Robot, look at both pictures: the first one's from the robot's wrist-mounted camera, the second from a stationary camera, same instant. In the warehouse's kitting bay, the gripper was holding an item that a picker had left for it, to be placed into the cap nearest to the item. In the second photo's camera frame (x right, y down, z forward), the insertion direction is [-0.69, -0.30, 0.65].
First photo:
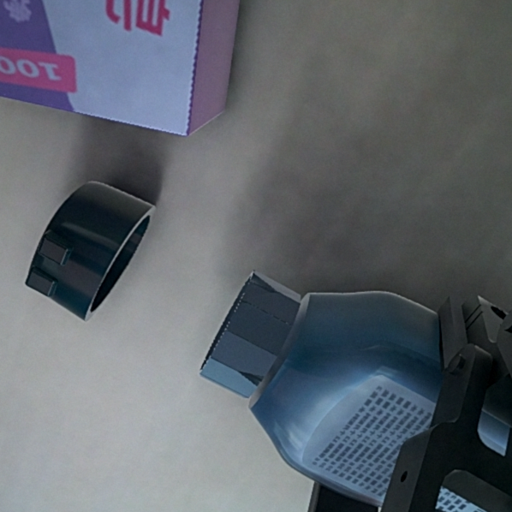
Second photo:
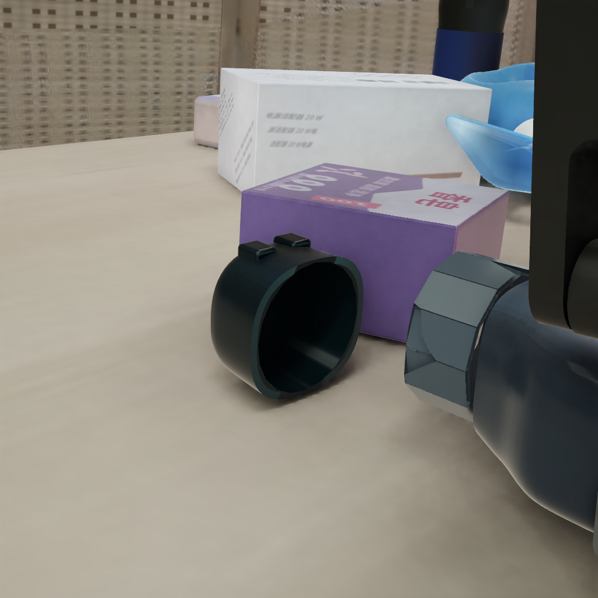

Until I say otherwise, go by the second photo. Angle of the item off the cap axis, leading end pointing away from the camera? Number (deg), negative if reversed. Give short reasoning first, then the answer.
Leading end at (448, 326)
30 mm back along its center line: (572, 368)
If it were straight, that would be at (568, 374)
The difference has a component of 1.6 px farther from the camera
At about 2.03 px/mm, that's 1.6 / 2.03 = 0.8 mm
Its rear end leans asin(0.8 / 30) = 2° that way, so its leading end points closer to the camera
Final answer: -2

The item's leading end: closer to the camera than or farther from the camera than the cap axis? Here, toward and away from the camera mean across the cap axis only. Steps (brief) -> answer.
The second photo: leading end at (448, 326), cap at (310, 328)
The first photo: leading end at (225, 321), cap at (121, 263)
Let g be the gap along the axis, d the offset away from the second photo's camera, and s the offset downward in the second photo
s ≈ -13.2 mm
In the second photo it looks 28.0 mm out along the axis: 0.77 g + 0.63 d + 0.03 s = 28.0
In the first photo it looks 0.1 mm across the axis (down is positive): -0.99 d - 0.12 s = 0.1
Solving: g = 35.7 mm, d = 1.5 mm
Final answer: farther
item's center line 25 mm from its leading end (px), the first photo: (298, 360)
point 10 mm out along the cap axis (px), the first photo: (150, 279)
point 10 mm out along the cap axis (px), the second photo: (339, 341)
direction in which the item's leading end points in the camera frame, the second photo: [-0.73, -0.26, 0.63]
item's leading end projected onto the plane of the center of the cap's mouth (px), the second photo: (334, 281)
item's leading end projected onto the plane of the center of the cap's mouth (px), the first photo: (115, 260)

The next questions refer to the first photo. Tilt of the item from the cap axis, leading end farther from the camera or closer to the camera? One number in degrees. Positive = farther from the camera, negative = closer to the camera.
3

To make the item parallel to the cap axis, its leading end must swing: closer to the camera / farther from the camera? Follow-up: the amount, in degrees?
3° closer

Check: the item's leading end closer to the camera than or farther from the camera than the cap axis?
closer

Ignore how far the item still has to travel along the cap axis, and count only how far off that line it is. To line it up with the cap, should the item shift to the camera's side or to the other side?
the other side
